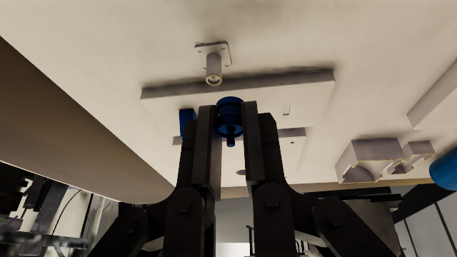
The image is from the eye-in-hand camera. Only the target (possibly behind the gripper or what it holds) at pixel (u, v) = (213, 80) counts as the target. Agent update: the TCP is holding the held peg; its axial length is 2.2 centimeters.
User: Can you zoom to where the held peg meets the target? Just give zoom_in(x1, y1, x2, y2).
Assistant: zoom_in(190, 60, 290, 160)
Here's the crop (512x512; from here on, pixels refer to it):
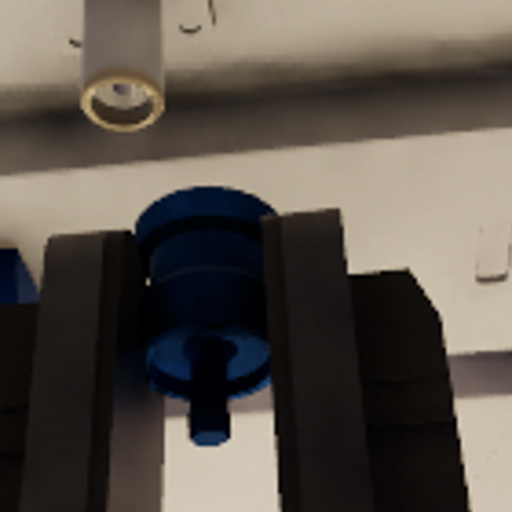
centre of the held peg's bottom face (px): [209, 228]
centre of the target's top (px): [121, 105]
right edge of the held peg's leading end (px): [284, 229]
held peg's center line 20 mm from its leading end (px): [211, 419]
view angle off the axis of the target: 50 degrees
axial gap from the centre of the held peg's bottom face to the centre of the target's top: 13.5 mm
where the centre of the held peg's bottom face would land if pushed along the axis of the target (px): [208, 116]
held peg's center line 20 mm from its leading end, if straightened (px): [211, 420]
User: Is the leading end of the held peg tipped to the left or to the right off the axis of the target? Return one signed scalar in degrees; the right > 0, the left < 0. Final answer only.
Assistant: 0
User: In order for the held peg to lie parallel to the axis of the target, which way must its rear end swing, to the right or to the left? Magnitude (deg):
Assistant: 0 degrees
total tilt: 1 degree
